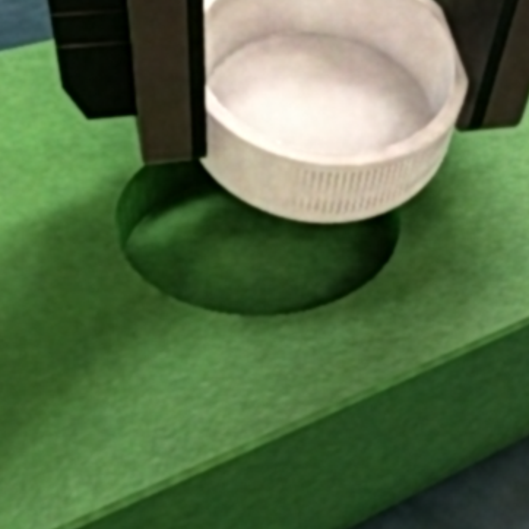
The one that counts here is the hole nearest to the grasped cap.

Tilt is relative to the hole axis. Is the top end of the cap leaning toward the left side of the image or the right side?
Right side
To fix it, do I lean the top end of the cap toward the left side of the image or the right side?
Left side
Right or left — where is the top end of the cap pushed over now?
It is pushed over to the right.
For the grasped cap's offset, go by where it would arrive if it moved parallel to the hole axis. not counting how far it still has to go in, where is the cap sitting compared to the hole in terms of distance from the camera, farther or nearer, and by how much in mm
farther, 9 mm
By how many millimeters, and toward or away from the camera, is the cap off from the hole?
9 mm away from the camera.
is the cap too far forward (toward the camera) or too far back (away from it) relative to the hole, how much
too far back, 9 mm
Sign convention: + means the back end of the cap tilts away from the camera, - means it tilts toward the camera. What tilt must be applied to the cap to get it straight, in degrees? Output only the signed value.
+13.2
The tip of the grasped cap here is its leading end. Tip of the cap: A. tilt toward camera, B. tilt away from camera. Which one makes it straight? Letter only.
A
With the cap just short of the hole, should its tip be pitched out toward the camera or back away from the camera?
Out toward the camera
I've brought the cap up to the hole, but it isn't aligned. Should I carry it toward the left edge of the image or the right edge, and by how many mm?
The left edge, 6 mm
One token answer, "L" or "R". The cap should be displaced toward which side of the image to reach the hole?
L
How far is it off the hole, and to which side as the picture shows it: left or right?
6 mm to the right
